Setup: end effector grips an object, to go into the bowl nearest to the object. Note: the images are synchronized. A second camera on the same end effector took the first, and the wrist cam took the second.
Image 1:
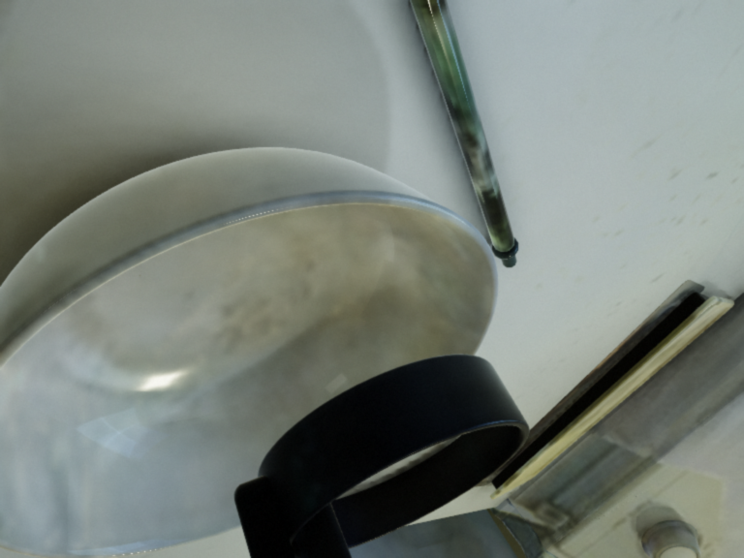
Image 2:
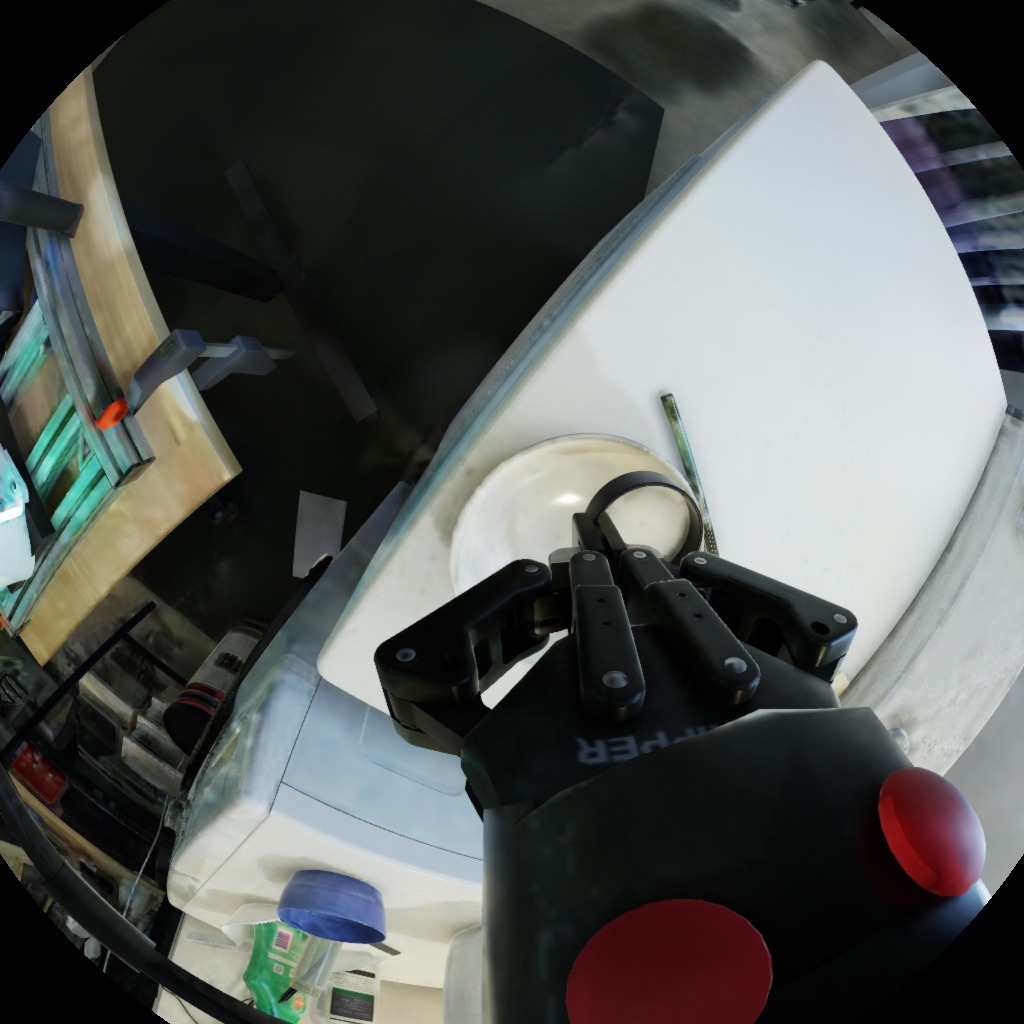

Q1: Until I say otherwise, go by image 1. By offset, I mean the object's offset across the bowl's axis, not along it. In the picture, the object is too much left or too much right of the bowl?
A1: Too much right

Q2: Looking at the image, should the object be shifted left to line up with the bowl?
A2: Yes

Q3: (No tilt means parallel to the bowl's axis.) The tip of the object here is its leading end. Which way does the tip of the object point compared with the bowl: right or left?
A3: Right

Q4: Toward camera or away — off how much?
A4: 31.5 mm toward the camera.

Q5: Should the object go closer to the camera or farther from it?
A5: Farther

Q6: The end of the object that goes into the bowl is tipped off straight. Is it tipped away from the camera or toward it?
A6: toward

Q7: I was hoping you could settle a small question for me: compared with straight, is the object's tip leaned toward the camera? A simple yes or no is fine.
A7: Yes

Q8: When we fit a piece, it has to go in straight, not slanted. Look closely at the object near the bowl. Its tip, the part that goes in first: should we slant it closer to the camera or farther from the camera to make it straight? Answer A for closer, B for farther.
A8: B
